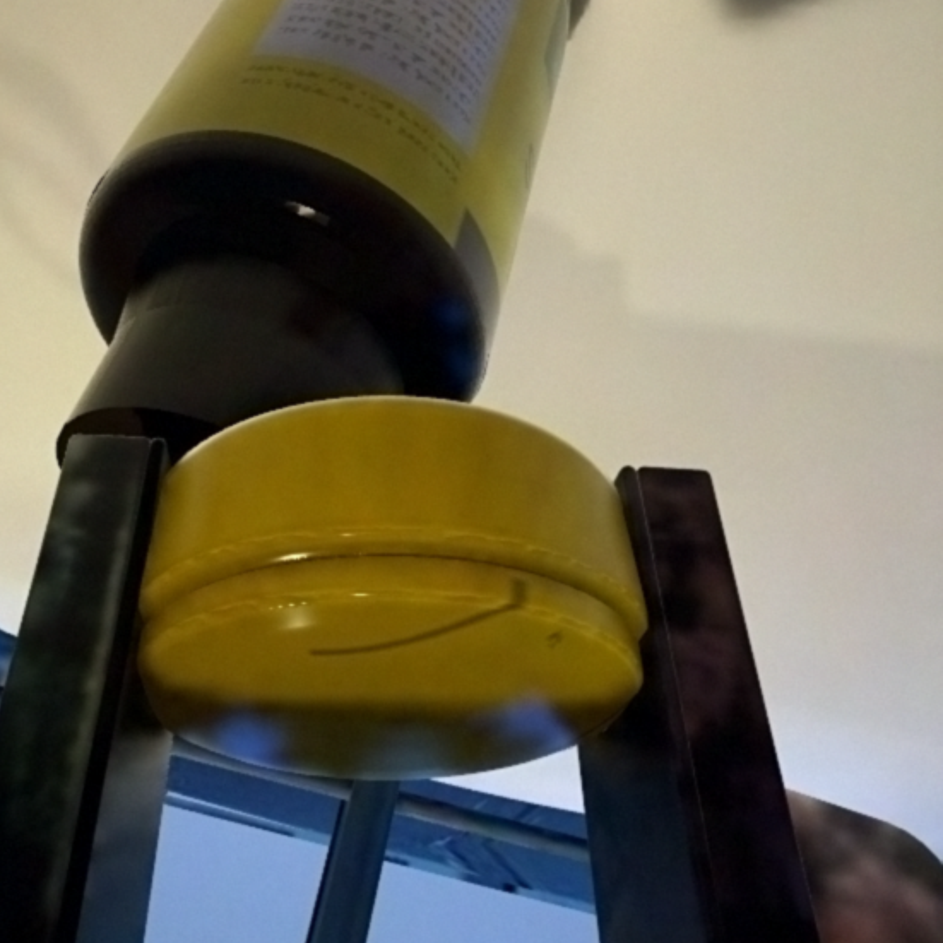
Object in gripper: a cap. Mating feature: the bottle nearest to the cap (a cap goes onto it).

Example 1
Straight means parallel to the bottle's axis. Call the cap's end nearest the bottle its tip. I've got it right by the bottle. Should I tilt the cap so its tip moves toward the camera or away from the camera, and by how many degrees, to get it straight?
Tip toward the camera, 4°

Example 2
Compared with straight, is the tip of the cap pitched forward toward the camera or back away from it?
The tip is pitched back away from the camera.

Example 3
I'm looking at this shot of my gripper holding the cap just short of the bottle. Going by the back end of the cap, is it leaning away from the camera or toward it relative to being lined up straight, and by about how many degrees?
Toward the camera, 4°

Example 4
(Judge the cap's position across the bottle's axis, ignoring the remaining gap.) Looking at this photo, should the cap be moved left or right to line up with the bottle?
It should be moved left.

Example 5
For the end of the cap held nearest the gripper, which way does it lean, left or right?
right

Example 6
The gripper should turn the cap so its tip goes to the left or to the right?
So the tip goes to the right.

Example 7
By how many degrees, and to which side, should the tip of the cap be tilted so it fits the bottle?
13° to the right

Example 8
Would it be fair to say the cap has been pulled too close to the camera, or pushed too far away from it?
pulled

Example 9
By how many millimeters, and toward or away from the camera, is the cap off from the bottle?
16 mm toward the camera.

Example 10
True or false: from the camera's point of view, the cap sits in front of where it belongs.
True
